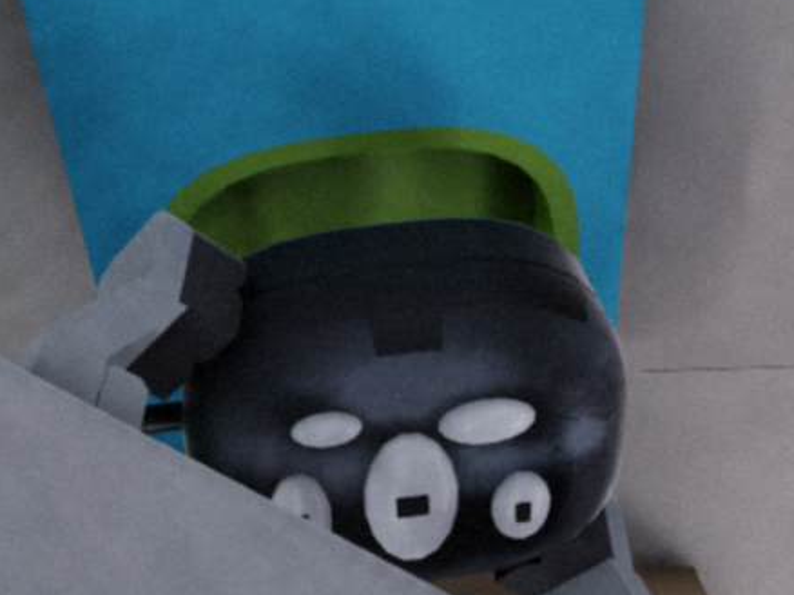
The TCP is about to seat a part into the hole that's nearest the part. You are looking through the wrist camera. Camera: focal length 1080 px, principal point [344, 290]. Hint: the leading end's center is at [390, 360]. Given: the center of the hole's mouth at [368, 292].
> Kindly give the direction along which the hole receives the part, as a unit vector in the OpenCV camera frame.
[-0.12, -0.58, 0.81]
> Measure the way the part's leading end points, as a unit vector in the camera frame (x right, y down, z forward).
[-0.10, -0.55, 0.83]
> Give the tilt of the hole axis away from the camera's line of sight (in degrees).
37
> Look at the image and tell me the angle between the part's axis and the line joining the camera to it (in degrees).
38
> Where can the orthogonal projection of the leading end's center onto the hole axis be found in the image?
[385, 365]
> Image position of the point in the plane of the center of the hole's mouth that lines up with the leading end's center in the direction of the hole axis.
[373, 287]
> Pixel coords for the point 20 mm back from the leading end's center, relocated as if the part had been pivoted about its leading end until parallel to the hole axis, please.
[410, 444]
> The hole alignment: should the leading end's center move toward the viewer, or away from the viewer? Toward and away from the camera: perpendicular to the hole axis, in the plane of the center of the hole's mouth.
Away
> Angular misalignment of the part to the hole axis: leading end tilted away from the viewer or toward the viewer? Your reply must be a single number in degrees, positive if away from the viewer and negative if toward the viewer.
3
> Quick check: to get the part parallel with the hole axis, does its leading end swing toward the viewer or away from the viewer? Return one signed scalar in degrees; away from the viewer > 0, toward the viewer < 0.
-3
